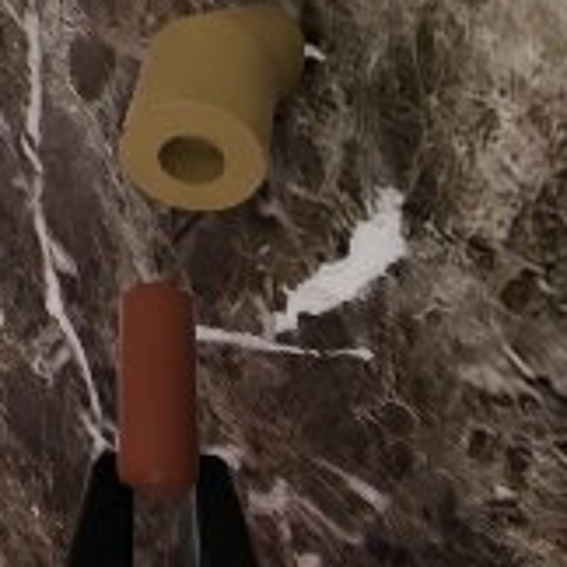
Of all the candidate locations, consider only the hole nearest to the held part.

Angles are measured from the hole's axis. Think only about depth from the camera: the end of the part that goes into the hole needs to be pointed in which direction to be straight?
Away from the camera

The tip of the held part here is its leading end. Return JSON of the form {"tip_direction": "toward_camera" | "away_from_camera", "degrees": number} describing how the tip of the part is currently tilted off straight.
{"tip_direction": "toward_camera", "degrees": 5}

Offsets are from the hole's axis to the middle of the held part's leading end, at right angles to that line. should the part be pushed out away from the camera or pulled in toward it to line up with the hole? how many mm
pushed out away from the camera, 4.1 mm

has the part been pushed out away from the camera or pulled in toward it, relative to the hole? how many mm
pulled in toward the camera, 4.1 mm

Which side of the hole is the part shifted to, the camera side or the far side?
The camera side, 4.1 mm.

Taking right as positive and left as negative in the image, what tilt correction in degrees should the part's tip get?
12°

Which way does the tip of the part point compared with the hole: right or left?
Left

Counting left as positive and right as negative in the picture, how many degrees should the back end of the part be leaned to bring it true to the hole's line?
12°
